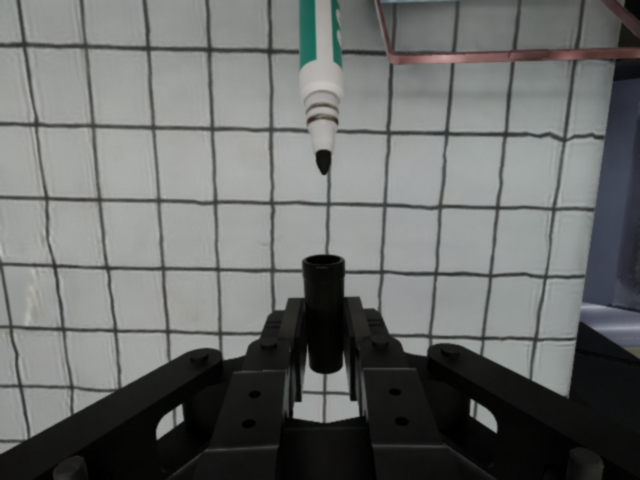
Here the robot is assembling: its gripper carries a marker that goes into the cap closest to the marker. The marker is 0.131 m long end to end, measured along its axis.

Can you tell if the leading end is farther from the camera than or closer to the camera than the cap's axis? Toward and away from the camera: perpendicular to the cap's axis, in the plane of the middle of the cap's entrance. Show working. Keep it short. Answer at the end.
Leading end at (324, 174), cap at (323, 259)
Gap along the axis ≈ 31.6 mm
Pushed straight in, it lands at (326, 263)
Its miss has a component of 3.5 px closer to the camera
Scale that way ≈ 0.76 px/mm
Offset = 3.5 / 0.76 = 4.6 mm
Answer: Closer

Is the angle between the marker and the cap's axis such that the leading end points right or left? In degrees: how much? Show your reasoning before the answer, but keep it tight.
Leading end at (324, 174)
50 mm back along its center line: (320, 55)
If it were straight, that would be at (320, 13)
The difference has a component of 0.7 px left
At about 2.88 px/mm, that's 0.7 / 2.88 = 0.2 mm
Its back end leans asin(0.2 / 50) = 0° that way
Answer: 0°

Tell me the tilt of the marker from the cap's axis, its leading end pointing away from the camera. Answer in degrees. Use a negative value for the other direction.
-30

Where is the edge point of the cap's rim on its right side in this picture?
(340, 259)

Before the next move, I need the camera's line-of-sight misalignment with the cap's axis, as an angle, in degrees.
74

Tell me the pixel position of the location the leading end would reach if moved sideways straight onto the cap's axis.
(321, 173)
